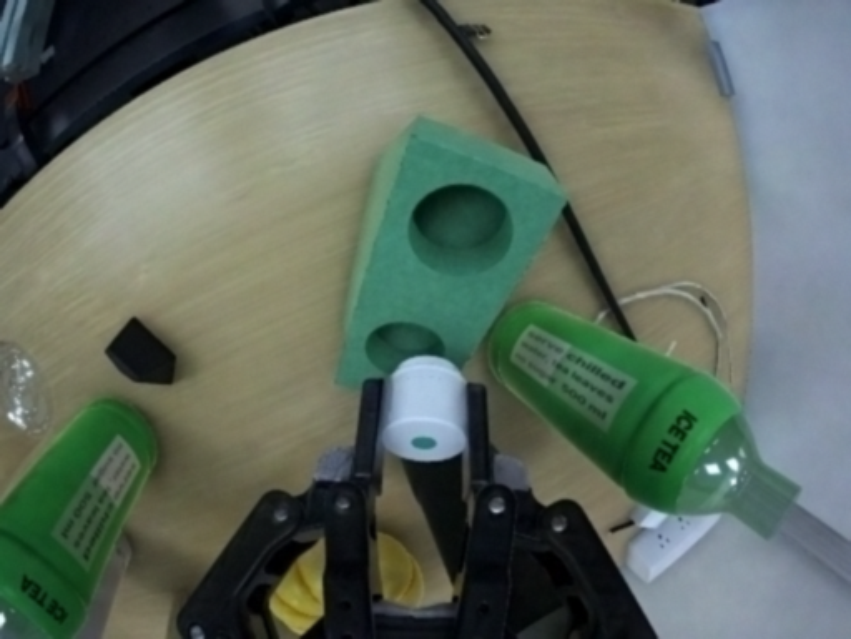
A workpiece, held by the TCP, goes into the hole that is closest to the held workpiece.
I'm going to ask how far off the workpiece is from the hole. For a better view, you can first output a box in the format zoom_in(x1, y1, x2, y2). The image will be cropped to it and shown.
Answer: zoom_in(310, 270, 530, 490)
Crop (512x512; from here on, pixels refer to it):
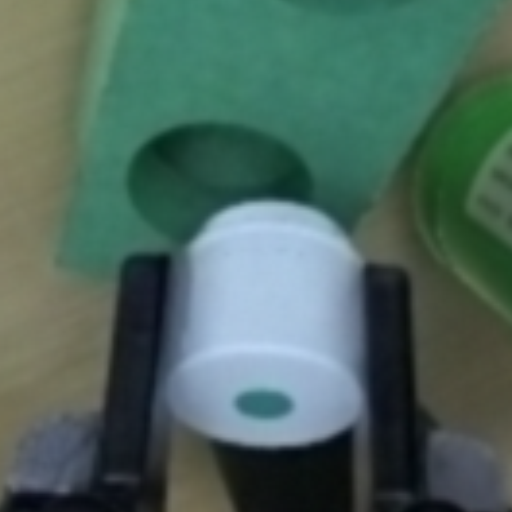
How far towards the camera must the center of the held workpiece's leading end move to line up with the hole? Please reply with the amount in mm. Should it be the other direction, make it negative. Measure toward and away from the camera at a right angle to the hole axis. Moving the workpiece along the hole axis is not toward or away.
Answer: -2
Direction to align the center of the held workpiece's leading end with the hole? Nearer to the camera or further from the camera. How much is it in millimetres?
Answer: Further, 2 mm
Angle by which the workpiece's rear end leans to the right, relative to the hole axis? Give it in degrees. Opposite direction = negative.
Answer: 0
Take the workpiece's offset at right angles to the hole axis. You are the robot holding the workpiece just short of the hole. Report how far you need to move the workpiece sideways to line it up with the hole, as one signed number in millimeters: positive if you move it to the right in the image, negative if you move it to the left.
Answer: -10 mm
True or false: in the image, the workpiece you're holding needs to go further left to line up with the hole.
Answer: True
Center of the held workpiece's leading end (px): [273, 252]
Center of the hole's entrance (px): [220, 192]
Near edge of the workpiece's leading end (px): [279, 200]
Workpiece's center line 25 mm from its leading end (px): [265, 383]
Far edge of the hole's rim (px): [216, 251]
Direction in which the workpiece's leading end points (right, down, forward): [0.05, -0.66, 0.75]
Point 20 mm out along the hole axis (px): [209, 281]
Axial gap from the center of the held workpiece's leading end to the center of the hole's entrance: 14 mm
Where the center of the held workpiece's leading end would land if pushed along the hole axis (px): [276, 189]
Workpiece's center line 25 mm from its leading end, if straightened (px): [265, 383]
